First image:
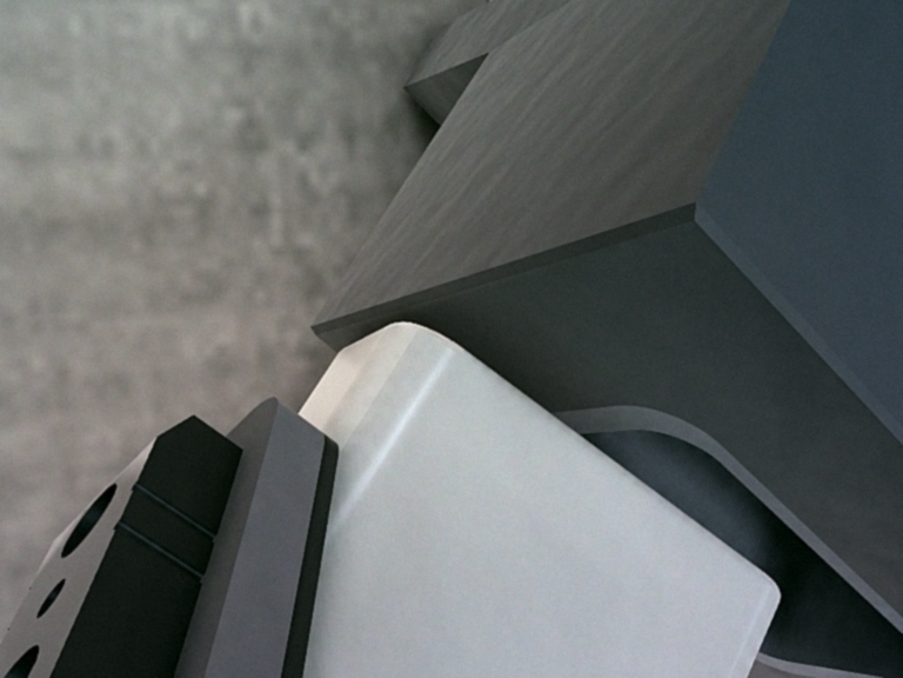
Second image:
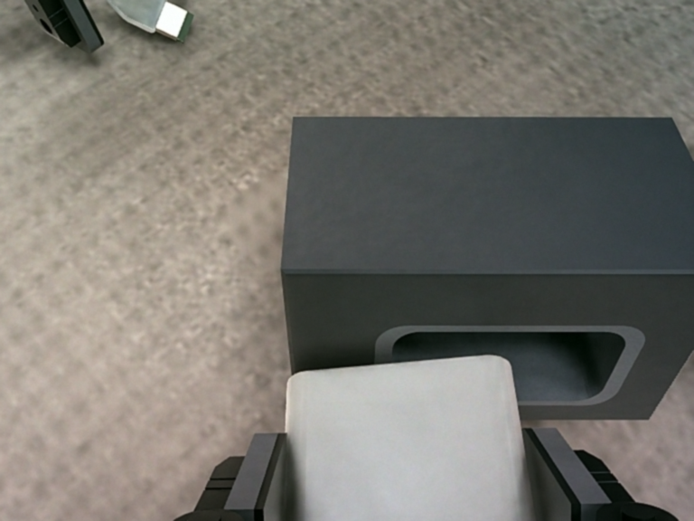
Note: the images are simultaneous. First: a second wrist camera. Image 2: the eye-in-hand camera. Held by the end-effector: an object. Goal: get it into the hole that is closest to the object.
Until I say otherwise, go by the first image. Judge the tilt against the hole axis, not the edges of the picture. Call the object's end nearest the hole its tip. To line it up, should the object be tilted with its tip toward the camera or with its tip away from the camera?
Tilt it 4.9° with its tip away from the camera.
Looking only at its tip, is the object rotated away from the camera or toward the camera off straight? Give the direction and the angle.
Toward the camera, 4.9°
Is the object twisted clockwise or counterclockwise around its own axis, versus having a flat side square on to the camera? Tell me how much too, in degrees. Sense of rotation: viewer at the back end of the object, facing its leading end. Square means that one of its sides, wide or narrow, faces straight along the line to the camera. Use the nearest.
23.5 deg clockwise
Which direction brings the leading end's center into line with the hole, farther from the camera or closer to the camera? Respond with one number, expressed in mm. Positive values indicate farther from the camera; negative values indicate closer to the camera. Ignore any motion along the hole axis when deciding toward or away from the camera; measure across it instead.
11
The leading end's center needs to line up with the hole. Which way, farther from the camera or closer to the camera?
farther
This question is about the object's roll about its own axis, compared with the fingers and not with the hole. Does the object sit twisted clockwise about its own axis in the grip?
no
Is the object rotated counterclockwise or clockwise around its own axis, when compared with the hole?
counterclockwise
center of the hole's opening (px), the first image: (724, 563)
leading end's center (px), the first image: (553, 468)
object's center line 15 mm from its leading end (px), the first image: (486, 592)
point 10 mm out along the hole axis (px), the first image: (694, 644)
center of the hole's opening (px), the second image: (502, 368)
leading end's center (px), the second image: (400, 388)
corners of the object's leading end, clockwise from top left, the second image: (281, 371), (511, 351), (509, 404), (308, 420)
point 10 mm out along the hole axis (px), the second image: (509, 407)
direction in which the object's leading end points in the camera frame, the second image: [-0.01, -0.81, 0.58]
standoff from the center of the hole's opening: 2 mm
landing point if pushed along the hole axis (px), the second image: (400, 379)
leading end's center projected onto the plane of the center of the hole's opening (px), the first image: (562, 449)
